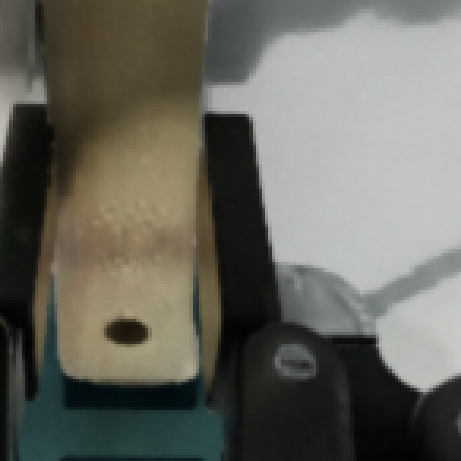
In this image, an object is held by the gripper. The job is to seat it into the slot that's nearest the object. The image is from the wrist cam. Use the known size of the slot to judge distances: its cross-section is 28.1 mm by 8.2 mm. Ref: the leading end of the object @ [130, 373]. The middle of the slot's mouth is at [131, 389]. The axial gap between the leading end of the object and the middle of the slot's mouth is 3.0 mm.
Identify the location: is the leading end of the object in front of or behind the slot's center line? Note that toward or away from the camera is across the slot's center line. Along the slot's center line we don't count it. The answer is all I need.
Behind
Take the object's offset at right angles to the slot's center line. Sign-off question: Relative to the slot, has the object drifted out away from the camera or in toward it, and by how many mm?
Out away from the camera, 1.7 mm
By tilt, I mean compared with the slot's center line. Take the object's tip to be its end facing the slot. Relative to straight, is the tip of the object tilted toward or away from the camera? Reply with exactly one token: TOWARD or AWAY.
TOWARD
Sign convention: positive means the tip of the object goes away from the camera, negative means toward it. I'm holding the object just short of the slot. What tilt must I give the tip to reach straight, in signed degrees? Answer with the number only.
2.4
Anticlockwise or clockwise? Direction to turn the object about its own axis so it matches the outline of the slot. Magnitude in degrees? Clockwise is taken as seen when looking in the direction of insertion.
Anticlockwise, 1.6 degrees
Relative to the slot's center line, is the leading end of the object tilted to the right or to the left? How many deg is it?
Right, 0.1 degrees
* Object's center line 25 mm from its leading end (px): [129, 296]
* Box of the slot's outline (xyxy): [59, 369, 202, 410]
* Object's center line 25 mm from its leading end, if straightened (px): [129, 301]
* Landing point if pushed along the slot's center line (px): [130, 381]
